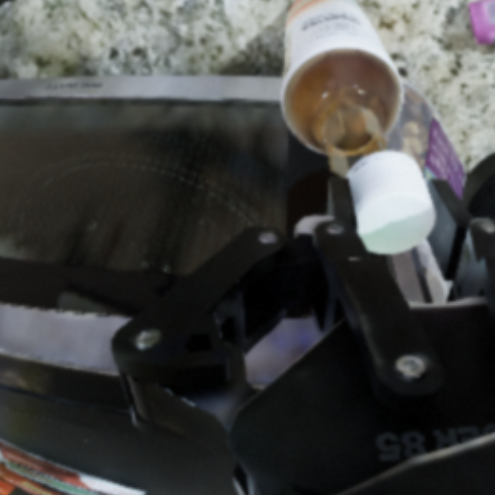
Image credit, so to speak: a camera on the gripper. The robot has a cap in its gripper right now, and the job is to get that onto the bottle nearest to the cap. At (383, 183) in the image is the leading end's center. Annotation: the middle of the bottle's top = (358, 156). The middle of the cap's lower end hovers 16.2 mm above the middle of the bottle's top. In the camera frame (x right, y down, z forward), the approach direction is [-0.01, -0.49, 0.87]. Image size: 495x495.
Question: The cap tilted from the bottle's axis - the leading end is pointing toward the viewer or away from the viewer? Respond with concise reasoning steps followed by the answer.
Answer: If it were straight, the cap would be seen about 36° from end-on
It's seen about 40° from end-on
Its tail end leans 40 - 36 = 4° away from the viewer, so its leading end points toward the viewer
So: toward

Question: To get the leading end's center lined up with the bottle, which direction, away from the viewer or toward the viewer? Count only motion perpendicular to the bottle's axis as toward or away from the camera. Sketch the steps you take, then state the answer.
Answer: Leading end at (383, 183), bottle at (358, 156)
Gap along the axis ≈ 16.2 mm
Pushed straight on, it lands at (376, 161)
Its miss has a component of 9.5 px away from the viewer
Scale that way ≈ 2.04 px/mm
Offset = 9.5 / 2.04 = 4.7 mm
So: toward

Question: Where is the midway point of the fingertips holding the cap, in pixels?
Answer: (385, 201)

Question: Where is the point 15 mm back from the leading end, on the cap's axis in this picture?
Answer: (387, 209)

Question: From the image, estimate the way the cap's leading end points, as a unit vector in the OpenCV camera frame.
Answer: [0.04, -0.56, 0.83]

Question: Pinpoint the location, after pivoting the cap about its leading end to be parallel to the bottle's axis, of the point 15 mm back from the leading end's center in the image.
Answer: (390, 206)
